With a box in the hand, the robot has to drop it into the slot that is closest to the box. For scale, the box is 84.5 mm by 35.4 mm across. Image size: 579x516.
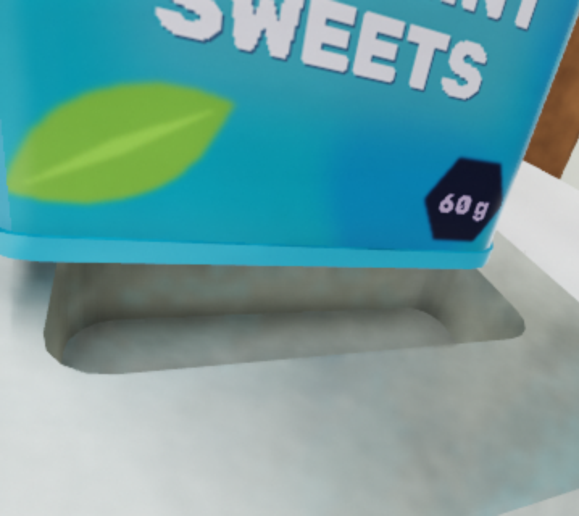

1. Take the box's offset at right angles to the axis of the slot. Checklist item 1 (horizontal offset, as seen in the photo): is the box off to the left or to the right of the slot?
Left
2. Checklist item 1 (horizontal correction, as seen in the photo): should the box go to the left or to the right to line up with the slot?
Right
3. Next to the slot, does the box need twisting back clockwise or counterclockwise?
counterclockwise
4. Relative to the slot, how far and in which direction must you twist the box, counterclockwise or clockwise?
Twist it 2° counterclockwise.
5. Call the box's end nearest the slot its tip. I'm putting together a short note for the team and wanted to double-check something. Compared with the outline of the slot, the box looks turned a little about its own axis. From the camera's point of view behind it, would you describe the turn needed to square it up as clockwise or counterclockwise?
Counterclockwise
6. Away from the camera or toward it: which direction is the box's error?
Away from the camera.
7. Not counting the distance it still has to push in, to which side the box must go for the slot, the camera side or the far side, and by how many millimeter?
To the camera side, 1.3 mm.
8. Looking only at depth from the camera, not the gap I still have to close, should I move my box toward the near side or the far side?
Toward the near side.
